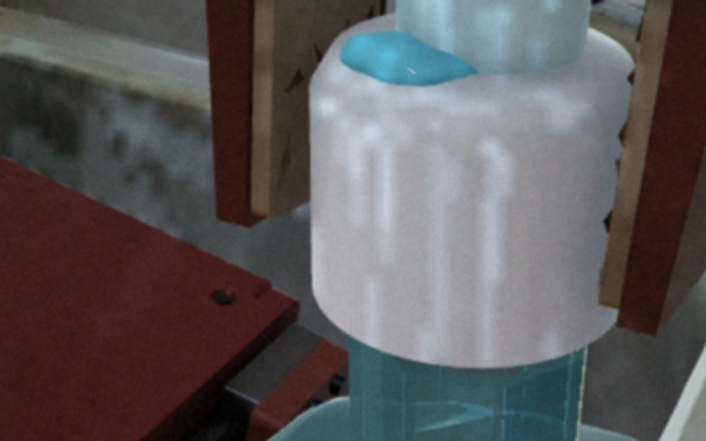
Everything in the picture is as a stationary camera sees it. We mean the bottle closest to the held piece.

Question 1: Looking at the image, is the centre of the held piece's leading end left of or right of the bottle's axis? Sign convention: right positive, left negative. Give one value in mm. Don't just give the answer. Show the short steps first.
Bottom at (468, 281), bottle at (471, 321)
Gap along the axis ≈ 5.4 mm
Pushed straight on, it lands at (467, 328)
Its miss has a component of 4.4 px left
Scale that way ≈ 9.77 px/mm
Offset = 4.4 / 9.77 = 0.5 mm
=> -0.5

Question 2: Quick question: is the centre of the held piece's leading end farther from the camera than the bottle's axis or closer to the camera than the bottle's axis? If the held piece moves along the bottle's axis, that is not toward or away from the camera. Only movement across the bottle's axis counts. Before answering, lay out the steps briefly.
Bottom at (468, 281), bottle at (471, 321)
Gap along the axis ≈ 5.4 mm
Pushed straight on, it lands at (467, 328)
Its miss has a component of 7.6 px closer to the camera
Scale that way ≈ 5.02 px/mm
Offset = 7.6 / 5.02 = 1.5 mm
=> Closer

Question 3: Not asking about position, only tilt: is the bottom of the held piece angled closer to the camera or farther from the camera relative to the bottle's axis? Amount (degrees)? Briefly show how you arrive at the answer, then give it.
Bottom at (468, 281)
20 mm back along its center line: (479, 88)
If it were straight, that would be at (474, 87)
The difference has a component of 0.9 px closer to the camera
At about 3.98 px/mm, that's 0.9 / 3.98 = 0.2 mm
Its upper end leans asin(0.2 / 20) = 1° that way, so its bottom points farther from the camera
=> Farther, 1 deg

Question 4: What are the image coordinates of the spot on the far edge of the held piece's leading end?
(471, 211)

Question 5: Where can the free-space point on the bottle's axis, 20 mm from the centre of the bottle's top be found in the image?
(478, 137)

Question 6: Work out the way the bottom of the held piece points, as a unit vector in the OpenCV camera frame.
[-0.04, 0.81, 0.58]

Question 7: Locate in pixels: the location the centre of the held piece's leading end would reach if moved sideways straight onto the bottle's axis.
(473, 274)

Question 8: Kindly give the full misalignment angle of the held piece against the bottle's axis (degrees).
1 deg
